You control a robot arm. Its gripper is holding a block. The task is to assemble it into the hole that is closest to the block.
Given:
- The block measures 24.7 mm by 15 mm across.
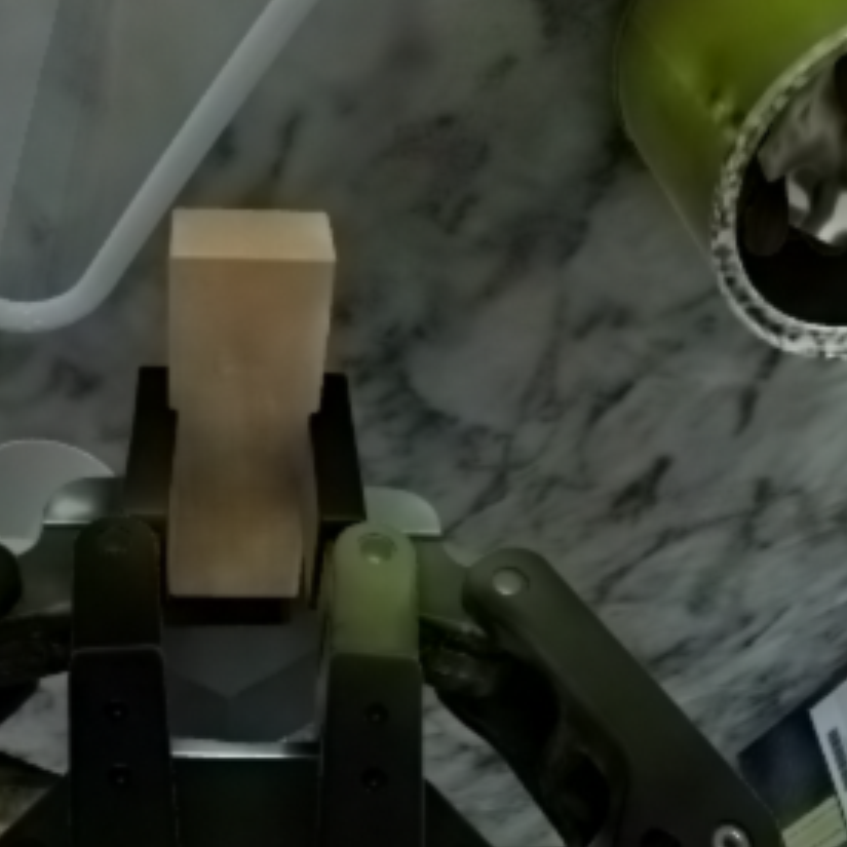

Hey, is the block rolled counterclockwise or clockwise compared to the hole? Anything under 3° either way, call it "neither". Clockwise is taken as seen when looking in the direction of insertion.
neither
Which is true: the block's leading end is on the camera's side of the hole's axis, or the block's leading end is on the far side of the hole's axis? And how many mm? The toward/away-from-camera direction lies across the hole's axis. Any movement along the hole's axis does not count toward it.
Camera's side, 2.9 mm
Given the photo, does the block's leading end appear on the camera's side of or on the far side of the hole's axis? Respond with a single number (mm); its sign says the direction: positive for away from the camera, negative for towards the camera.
-2.9
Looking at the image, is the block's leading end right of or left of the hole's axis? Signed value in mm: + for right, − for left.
2.1
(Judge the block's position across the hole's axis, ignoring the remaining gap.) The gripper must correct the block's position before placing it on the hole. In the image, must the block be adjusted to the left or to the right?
To the left
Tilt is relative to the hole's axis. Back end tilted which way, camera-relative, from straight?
Away from the camera.
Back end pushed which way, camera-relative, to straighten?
Toward the camera.
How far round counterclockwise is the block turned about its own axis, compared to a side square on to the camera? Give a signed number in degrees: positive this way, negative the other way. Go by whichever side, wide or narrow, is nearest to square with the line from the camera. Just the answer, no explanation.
3
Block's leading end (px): x=233, y=569
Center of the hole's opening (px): x=222, y=590
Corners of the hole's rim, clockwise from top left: x=156, y=557, x=285, y=555, x=291, y=624, x=156, y=627
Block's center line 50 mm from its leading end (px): x=244, y=366
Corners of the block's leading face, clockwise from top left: x=171, y=541, x=293, y=542, x=297, y=598, x=170, y=597
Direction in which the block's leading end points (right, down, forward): [-0.07, 0.73, 0.68]
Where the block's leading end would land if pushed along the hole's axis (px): x=232, y=602
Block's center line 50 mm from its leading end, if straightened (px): x=239, y=382
